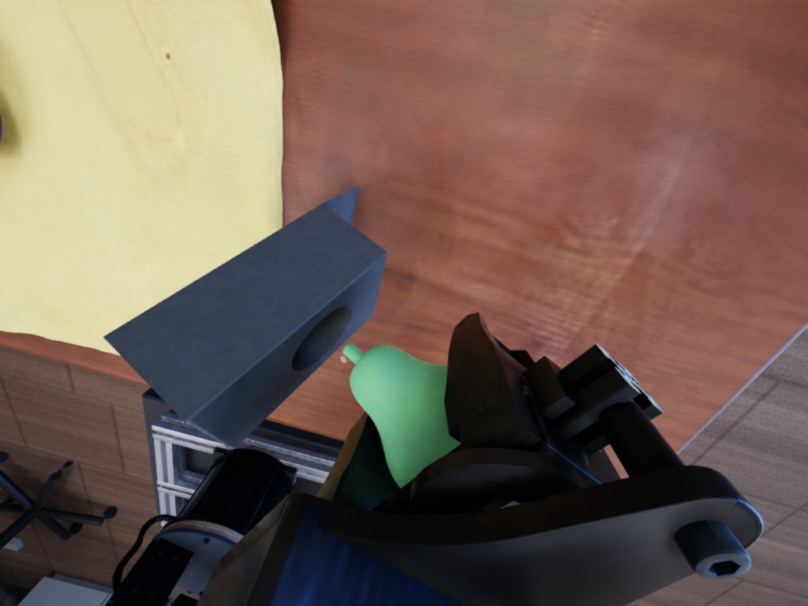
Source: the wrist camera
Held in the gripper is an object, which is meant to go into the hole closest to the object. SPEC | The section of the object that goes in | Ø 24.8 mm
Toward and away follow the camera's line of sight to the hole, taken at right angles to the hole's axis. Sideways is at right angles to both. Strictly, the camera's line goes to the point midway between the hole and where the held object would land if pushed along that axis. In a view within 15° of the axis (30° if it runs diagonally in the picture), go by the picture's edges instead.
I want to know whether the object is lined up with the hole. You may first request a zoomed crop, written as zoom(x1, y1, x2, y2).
zoom(220, 170, 490, 440)
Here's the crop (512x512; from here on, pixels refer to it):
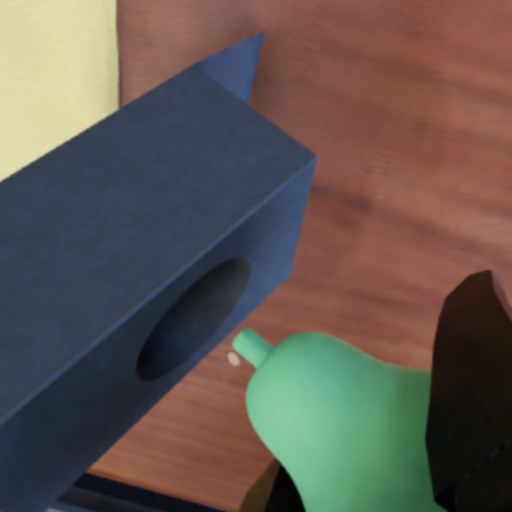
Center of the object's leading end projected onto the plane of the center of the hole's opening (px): [205, 308]

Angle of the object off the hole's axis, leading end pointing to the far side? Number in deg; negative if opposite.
-1
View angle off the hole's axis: 72°

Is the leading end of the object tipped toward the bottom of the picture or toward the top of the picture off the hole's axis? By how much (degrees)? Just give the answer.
0°
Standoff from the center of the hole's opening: 7.7 mm
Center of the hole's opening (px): [197, 319]
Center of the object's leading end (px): [238, 335]
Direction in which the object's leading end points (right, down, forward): [-0.78, -0.60, 0.19]
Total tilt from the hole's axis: 1°
